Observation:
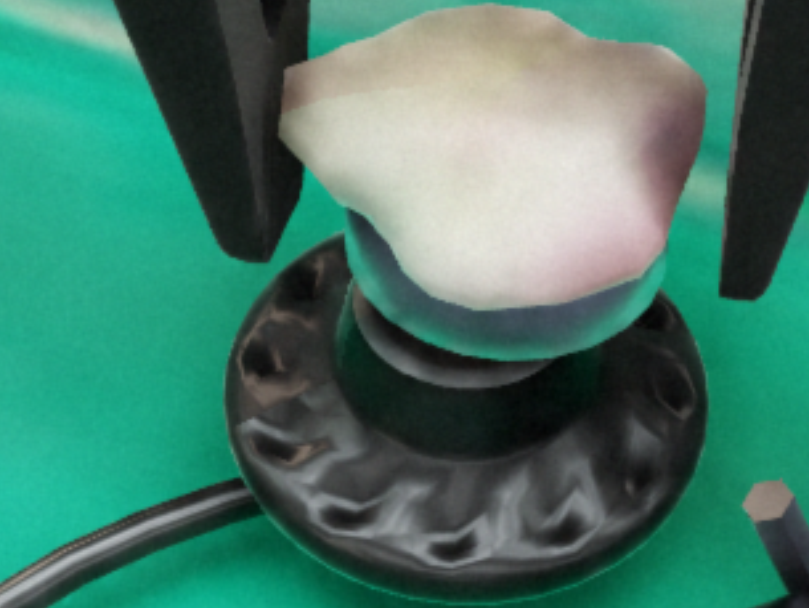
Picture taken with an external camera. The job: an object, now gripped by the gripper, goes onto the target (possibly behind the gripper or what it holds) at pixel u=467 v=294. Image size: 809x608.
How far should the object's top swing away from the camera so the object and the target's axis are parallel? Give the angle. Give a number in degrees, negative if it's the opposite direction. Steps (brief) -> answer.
If it were straight, the object would be seen about 43° from end-on
It's seen about 46° from end-on
Its top leans 46 - 43 = 3° away from the camera, so its leading end points towards the camera
Final answer: -3

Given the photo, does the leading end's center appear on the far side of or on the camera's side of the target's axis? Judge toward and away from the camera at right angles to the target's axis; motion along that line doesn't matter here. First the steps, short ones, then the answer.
Leading end at (508, 241), target at (467, 294)
Gap along the axis ≈ 4.4 mm
Pushed straight on, it lands at (508, 279)
Its miss has a component of 15.6 px away from the camera
Scale that way ≈ 9.6 px/mm
Offset = 15.6 / 9.6 = 1.6 mm
Final answer: far side
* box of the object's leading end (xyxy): [344, 131, 667, 360]
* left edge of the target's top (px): (347, 292)
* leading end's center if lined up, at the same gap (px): (466, 256)
